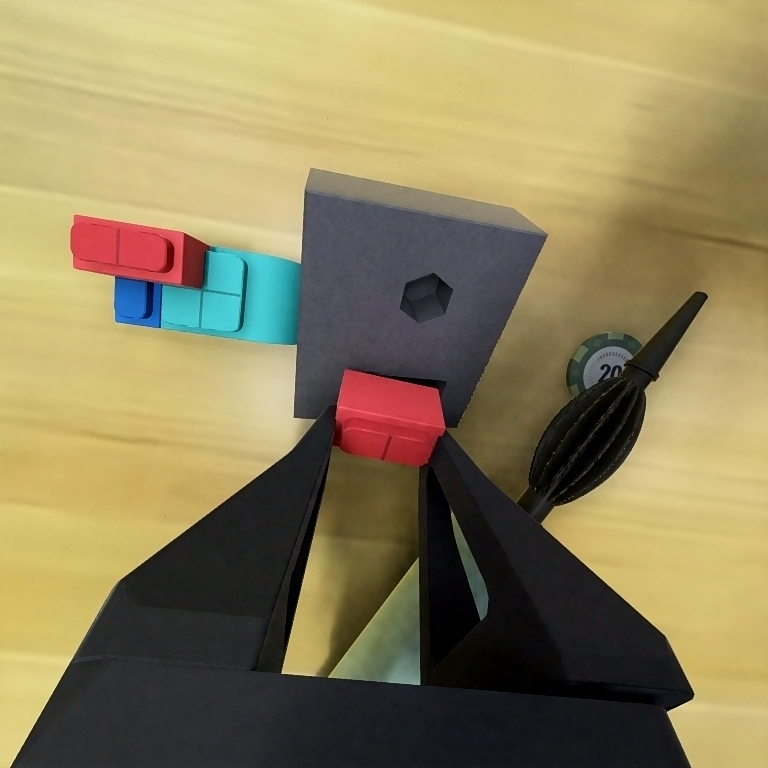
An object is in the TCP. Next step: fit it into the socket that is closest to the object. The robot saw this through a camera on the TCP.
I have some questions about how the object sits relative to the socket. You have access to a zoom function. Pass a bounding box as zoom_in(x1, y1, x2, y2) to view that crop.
zoom_in(300, 250, 550, 500)
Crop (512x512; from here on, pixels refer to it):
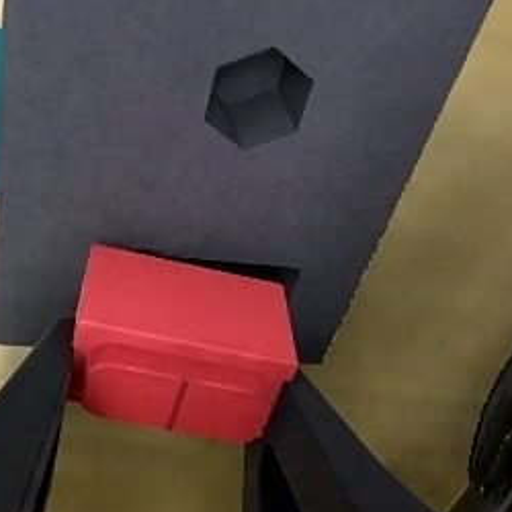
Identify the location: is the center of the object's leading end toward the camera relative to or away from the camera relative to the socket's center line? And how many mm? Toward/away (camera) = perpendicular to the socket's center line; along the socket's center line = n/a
Toward, 5 mm
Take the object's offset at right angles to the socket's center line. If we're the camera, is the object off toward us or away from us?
toward us
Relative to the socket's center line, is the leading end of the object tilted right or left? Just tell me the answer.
Right
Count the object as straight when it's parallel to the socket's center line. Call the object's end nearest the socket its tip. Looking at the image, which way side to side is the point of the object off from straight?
Right
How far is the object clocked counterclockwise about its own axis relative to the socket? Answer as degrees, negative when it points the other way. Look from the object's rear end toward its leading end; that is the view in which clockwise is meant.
-3
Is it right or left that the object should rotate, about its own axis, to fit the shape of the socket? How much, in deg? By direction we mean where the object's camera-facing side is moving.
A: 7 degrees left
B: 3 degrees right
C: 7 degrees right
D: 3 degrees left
D
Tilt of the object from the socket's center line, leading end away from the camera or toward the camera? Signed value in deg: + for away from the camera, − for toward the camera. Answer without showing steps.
7
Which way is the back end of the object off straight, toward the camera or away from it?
Toward the camera, by 7°.
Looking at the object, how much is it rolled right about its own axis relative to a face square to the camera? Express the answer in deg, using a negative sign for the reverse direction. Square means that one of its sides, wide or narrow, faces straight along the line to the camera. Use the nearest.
14
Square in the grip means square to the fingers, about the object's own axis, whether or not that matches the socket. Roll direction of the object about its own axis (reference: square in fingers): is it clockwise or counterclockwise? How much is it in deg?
Clockwise, 3 degrees
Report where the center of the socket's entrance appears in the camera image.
(200, 296)
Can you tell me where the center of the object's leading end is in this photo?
(177, 301)
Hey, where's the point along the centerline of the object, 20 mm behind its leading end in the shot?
(177, 386)
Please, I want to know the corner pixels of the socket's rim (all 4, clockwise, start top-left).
(115, 251), (302, 268), (275, 335), (102, 323)
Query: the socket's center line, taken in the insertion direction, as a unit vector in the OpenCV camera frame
[-0.10, -0.65, 0.75]
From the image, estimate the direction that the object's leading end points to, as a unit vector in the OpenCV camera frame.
[0.01, -0.58, 0.82]
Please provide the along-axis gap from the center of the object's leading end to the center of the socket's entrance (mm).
6 mm
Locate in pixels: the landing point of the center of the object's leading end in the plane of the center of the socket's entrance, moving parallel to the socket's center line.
(174, 279)
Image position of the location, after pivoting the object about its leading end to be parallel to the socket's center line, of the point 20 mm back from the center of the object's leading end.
(192, 396)
